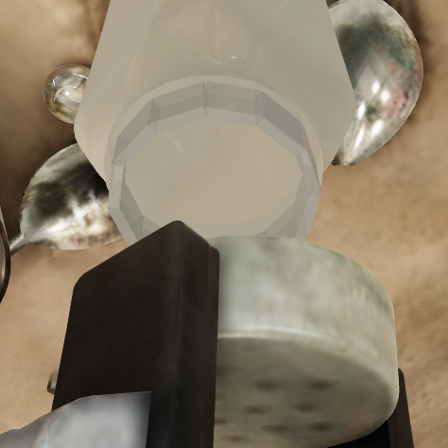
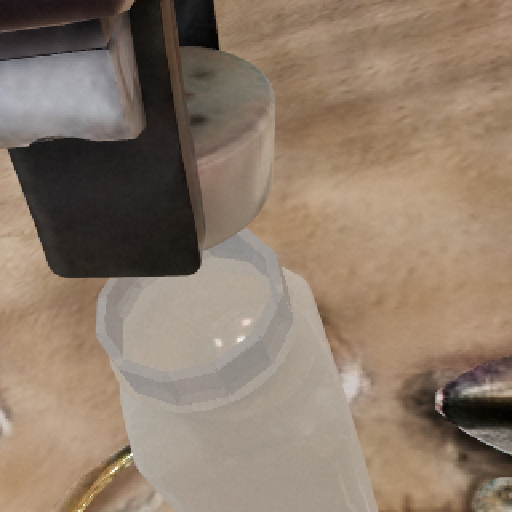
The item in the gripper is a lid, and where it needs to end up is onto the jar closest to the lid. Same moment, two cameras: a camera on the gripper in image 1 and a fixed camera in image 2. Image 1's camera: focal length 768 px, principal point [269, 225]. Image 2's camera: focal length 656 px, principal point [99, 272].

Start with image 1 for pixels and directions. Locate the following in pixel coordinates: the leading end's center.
[257, 310]
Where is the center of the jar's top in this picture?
[214, 201]
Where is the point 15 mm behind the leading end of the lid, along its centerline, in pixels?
[252, 402]
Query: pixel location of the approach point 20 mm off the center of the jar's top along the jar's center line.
[214, 282]
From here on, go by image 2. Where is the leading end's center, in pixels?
[149, 185]
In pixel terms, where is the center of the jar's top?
[183, 294]
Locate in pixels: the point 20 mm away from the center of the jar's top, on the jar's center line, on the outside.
[143, 221]
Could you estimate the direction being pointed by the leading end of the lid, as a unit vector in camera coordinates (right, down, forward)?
[0.16, 0.73, 0.67]
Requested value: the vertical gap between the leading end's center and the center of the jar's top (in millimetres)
19 mm
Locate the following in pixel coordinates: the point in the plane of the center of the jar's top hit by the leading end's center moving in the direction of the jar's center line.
[185, 255]
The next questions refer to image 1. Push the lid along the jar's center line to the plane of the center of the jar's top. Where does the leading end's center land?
[252, 233]
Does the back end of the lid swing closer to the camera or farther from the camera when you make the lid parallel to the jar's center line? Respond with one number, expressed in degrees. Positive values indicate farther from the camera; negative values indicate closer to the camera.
-15
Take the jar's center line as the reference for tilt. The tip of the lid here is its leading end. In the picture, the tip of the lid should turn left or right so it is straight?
left
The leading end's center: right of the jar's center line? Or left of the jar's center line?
right
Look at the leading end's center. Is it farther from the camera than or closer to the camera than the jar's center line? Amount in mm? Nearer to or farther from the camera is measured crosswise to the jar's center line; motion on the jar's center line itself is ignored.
farther, 7 mm
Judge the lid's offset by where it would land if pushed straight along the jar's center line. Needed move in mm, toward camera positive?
7 mm
